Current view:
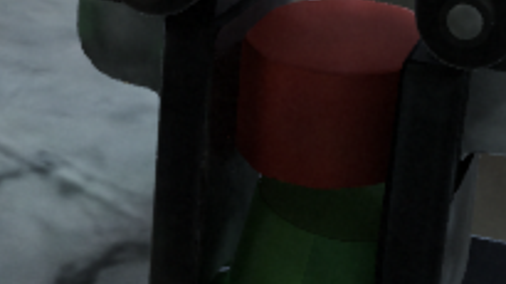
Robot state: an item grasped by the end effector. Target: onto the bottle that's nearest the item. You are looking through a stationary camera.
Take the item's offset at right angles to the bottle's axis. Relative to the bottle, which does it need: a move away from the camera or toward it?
toward
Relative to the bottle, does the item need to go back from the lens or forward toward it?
Forward toward the lens, 5 mm.
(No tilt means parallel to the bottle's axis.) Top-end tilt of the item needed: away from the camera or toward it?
The top end needs tilting 4° away from the camera.
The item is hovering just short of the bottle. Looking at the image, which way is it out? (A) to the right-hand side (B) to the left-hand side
B
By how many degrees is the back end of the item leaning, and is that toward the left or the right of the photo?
10°, toward the left.
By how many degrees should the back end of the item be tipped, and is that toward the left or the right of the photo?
10°, toward the right.
